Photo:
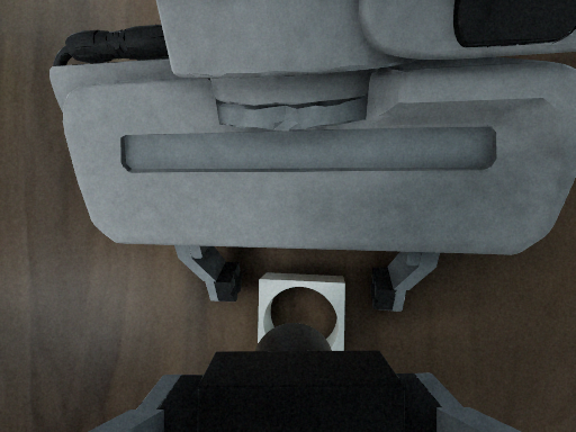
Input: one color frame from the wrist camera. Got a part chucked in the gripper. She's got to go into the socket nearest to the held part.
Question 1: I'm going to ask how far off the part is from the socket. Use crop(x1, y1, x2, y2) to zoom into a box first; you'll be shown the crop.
crop(190, 212, 410, 432)
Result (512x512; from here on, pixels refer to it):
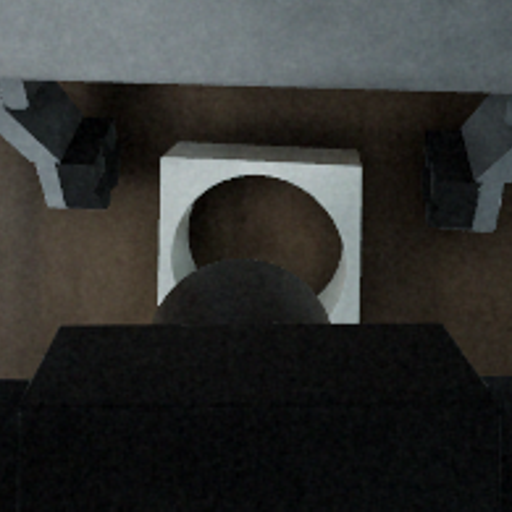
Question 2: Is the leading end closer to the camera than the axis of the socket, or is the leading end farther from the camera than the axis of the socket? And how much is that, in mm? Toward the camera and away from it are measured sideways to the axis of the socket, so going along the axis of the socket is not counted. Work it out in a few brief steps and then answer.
Leading end at (241,351), socket at (257,261)
Gap along the axis ≈ 30.5 mm
Pushed straight in, it lands at (256,287)
Its miss has a component of 25.0 px farther from the camera
Scale that way ≈ 4.2 px/mm
Offset = 25.0 / 4.2 = 6.0 mm
=> Farther, 6.0 mm
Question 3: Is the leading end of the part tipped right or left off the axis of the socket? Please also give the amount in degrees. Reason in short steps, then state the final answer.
Leading end at (241,351)
30 mm back along its center line: (246,453)
If it were straight, that would be at (216,451)
The difference has a component of 29.3 px right
At about 6.94 px/mm, that's 29.3 / 6.94 = 4.2 mm
Its rear end leans asin(4.2 / 30) = 8° that way, so its leading end points left
=> Left, 8°
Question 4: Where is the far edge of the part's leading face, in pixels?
(218,443)
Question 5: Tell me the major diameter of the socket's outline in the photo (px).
178 px
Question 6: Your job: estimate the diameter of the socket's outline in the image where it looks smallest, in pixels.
169 px
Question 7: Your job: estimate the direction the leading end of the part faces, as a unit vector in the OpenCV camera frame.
[-0.01, 0.00, 1.00]
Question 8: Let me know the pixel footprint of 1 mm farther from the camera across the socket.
4.2
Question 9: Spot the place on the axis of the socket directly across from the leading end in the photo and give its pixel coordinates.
(242,319)
